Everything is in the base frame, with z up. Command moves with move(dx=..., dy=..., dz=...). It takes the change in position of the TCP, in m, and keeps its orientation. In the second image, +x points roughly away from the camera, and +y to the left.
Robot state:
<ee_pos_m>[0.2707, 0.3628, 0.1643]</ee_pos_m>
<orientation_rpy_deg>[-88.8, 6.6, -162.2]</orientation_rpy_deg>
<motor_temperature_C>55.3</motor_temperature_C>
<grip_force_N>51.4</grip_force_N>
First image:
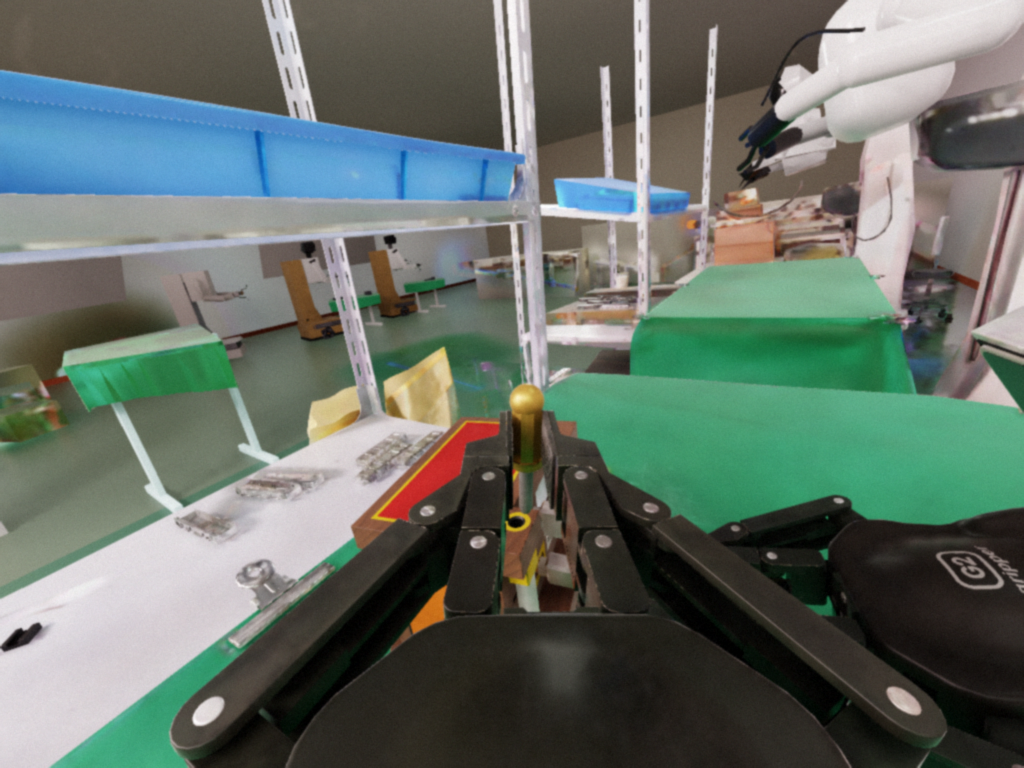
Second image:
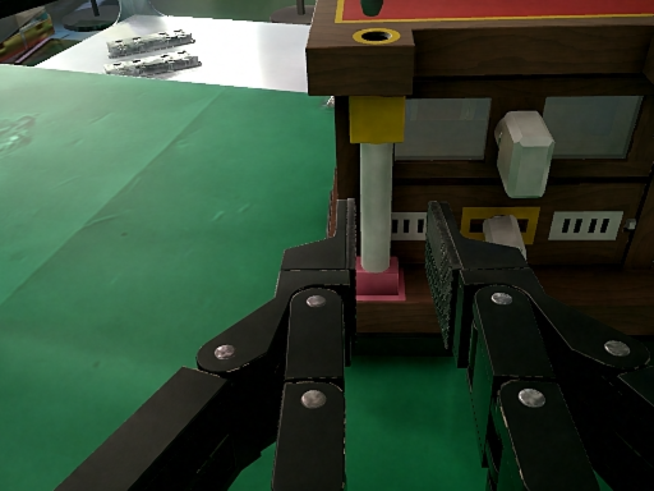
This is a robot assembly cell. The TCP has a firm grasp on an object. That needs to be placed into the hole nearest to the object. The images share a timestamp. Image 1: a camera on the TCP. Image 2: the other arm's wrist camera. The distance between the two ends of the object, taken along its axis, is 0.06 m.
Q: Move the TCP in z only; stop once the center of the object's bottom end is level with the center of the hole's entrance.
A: move(dx=0.0000, dy=0.0000, dz=-0.0076)
